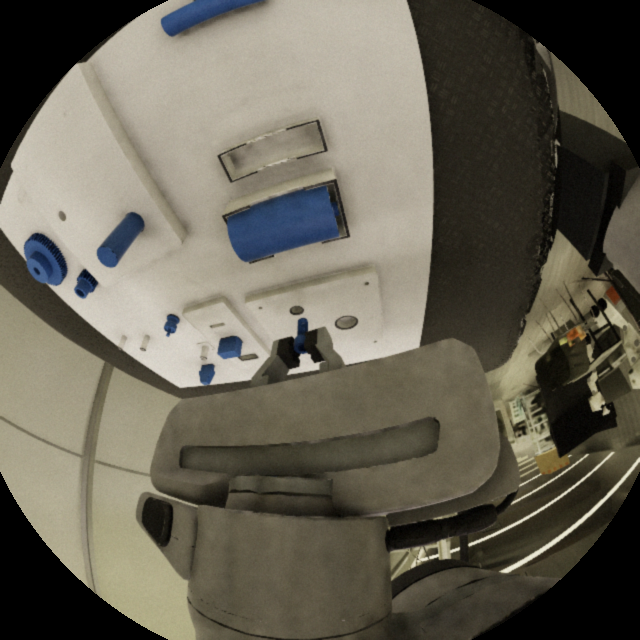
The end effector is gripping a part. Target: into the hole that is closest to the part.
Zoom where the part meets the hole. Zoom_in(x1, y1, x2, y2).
zoom_in(260, 280, 360, 380)
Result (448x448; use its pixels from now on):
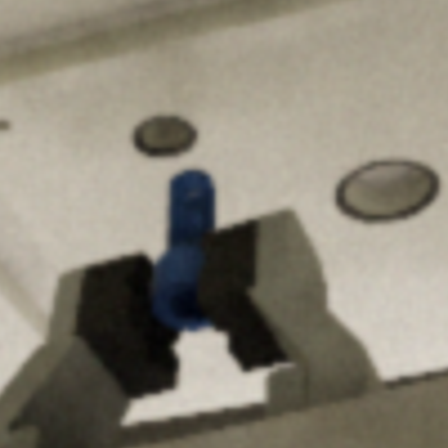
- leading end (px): (191, 186)
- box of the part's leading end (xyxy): [168, 169, 214, 202]
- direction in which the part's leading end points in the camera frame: [-0.05, -0.68, 0.73]
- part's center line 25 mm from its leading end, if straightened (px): (195, 307)
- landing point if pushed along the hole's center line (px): (189, 115)

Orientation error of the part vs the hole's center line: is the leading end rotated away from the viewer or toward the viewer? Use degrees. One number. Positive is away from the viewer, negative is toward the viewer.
10

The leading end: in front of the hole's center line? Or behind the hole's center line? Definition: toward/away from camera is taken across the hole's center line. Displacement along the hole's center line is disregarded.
in front

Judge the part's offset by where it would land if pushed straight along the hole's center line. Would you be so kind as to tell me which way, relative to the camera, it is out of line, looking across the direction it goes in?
Toward the camera
